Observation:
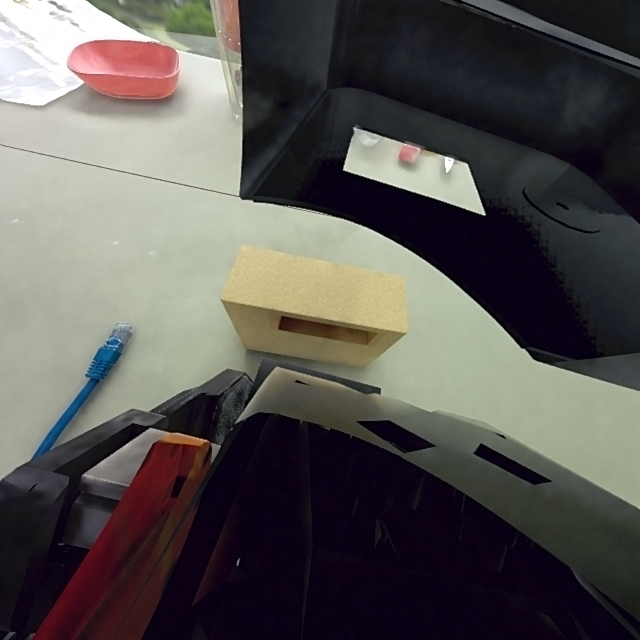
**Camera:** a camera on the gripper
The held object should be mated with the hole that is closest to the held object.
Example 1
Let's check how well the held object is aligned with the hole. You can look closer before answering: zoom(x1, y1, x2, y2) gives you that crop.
zoom(190, 220, 430, 460)
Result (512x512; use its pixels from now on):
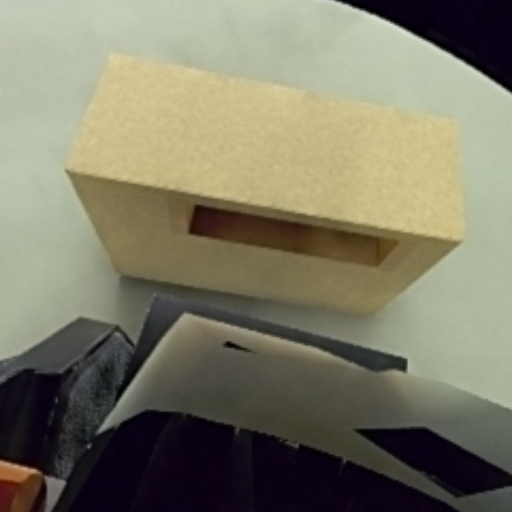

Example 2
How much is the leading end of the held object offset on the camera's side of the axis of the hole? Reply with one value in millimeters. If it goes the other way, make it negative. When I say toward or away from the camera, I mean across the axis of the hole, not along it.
9.3

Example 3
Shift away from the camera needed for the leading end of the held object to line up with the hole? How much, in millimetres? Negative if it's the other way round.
9.3

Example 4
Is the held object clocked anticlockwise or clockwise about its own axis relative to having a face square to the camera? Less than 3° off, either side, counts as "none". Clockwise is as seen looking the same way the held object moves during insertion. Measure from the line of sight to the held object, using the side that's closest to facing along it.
clockwise

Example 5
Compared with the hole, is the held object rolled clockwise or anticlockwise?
clockwise

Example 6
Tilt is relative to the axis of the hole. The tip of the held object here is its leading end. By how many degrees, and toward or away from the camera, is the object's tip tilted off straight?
4 degrees, away from the camera.

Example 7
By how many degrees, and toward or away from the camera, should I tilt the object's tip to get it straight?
4 degrees, toward the camera.

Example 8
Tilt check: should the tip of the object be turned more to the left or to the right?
left

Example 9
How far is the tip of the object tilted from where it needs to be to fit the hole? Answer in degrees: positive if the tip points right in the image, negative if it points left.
+4°

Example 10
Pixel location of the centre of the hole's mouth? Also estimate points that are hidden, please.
(288, 237)

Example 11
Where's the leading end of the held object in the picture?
(275, 337)

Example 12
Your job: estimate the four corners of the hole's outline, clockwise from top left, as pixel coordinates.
(185, 202), (401, 241), (377, 267), (187, 234)

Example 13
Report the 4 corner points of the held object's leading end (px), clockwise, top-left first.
(154, 291), (409, 358), (377, 376), (157, 319)

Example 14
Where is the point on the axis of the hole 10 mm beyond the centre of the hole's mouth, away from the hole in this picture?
(284, 271)

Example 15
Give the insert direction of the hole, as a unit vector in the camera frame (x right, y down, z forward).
[0.13, -0.87, 0.47]

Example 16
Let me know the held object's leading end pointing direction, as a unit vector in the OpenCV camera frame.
[0.20, -0.82, 0.54]

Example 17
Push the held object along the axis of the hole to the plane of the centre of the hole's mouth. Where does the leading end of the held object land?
(290, 222)

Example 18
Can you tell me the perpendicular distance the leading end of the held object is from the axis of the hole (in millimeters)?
9.3
